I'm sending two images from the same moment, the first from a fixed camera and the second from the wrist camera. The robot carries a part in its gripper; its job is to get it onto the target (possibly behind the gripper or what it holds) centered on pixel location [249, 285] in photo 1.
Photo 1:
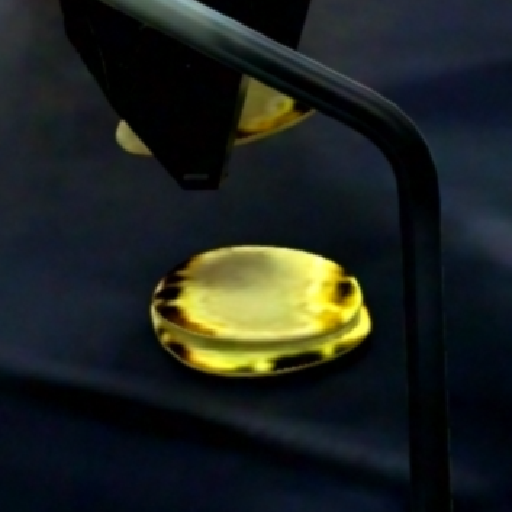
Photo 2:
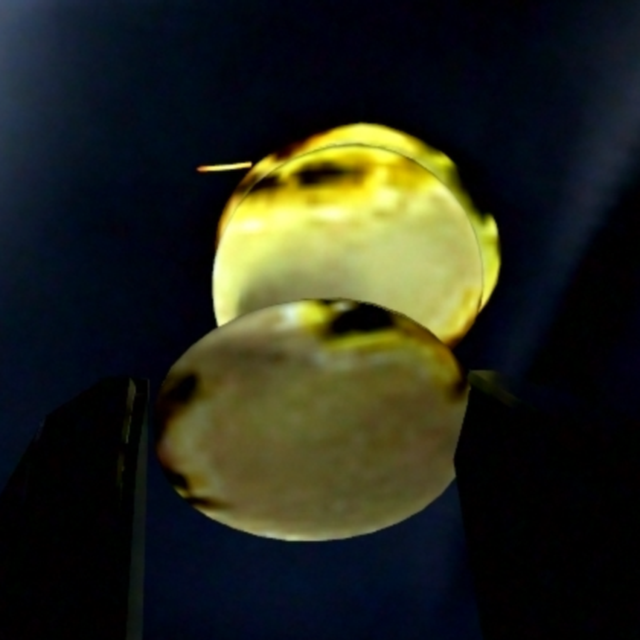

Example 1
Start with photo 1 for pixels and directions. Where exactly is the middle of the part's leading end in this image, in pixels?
(220, 124)

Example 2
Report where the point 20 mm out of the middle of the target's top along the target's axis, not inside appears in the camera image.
(248, 166)

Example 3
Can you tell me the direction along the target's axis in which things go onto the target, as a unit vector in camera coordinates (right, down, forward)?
[0.03, 0.91, 0.41]

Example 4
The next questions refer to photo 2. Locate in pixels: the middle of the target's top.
(345, 291)

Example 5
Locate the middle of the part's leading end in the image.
(314, 420)

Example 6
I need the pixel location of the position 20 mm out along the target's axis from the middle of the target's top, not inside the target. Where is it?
(353, 356)

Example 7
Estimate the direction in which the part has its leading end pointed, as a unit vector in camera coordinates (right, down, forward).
[0.09, -0.65, 0.75]

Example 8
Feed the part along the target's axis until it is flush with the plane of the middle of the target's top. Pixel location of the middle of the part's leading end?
(311, 330)

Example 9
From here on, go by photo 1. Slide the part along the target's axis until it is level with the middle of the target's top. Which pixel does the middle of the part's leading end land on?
(223, 271)

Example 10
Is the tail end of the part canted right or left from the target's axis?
left

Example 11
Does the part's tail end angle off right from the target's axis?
no

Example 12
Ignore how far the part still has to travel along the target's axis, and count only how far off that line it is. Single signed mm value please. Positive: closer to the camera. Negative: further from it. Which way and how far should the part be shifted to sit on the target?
5

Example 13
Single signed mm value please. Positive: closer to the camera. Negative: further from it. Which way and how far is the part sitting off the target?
-5

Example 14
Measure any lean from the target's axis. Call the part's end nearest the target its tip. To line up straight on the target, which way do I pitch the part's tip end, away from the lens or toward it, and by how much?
Away from the lens, 3°

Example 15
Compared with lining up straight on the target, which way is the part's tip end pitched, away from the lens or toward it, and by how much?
Toward the lens, 3°
